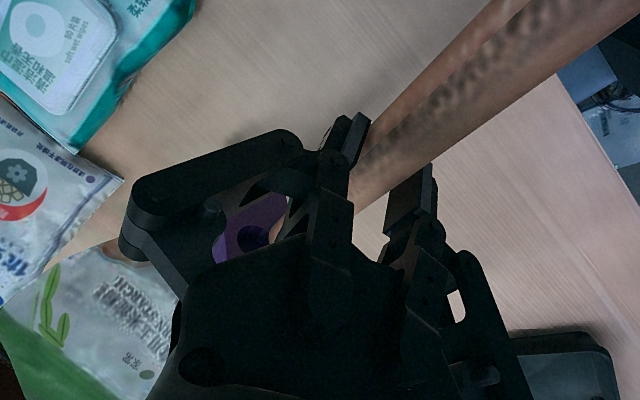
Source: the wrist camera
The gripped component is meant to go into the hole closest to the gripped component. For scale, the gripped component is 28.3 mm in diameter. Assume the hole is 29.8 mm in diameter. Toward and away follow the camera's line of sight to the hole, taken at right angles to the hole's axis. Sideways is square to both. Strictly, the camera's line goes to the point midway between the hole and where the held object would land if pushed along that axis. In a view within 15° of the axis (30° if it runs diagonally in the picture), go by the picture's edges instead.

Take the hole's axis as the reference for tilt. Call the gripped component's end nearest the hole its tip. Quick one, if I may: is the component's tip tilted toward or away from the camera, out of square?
Away
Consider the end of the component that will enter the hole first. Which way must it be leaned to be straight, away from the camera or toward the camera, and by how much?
Toward the camera, 19.0°
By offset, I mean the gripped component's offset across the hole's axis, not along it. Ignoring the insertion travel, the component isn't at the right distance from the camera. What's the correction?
Bring it closer to the camera.
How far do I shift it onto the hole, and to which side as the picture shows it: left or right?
15.3 mm to the left
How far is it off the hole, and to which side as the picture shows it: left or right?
15.3 mm to the right
